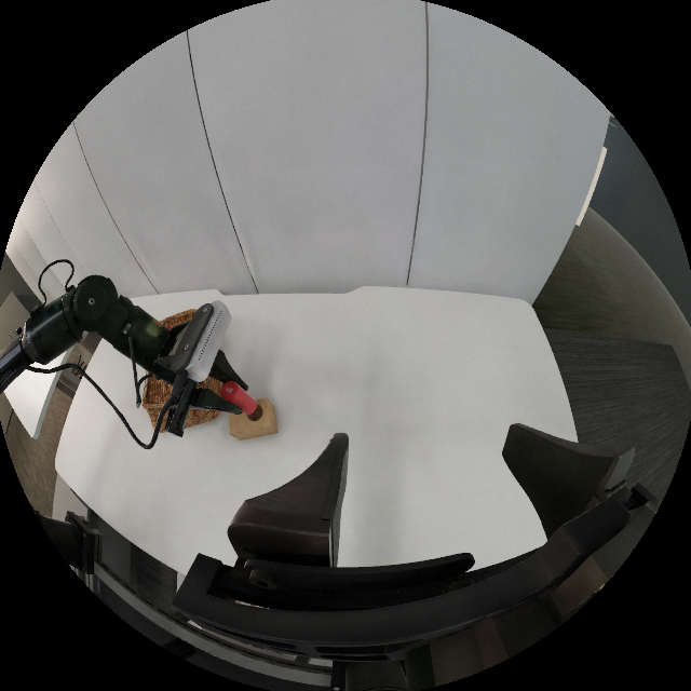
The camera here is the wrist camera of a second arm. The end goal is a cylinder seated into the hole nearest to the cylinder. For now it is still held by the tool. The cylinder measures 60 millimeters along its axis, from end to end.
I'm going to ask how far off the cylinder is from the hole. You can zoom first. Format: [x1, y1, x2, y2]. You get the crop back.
[190, 340, 300, 450]
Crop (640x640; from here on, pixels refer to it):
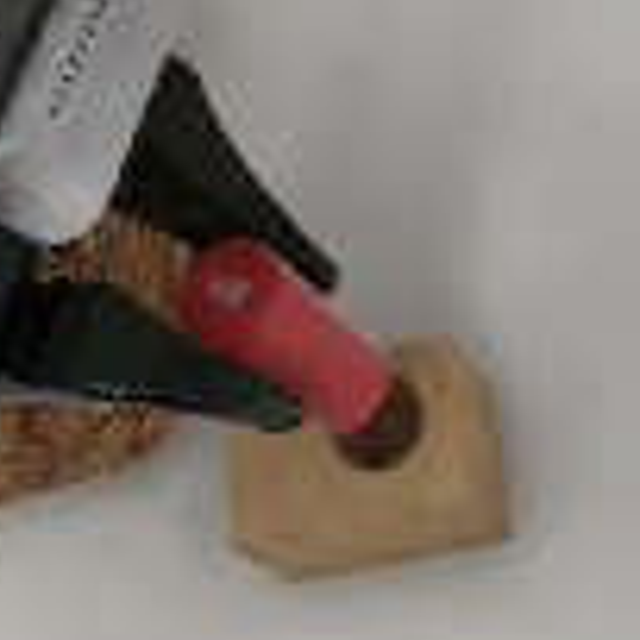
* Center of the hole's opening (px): [376, 420]
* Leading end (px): [342, 383]
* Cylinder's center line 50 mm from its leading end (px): [247, 304]
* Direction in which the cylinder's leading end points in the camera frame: [0.13, 0.57, 0.81]
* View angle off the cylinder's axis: 35.7 degrees
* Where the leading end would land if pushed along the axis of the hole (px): [391, 430]
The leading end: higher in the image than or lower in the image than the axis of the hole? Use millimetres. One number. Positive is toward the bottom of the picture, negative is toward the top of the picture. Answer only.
+3
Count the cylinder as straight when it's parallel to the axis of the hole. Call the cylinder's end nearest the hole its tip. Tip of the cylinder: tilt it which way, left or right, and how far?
4.7° to the left
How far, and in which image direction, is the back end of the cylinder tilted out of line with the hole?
4.7° to the left
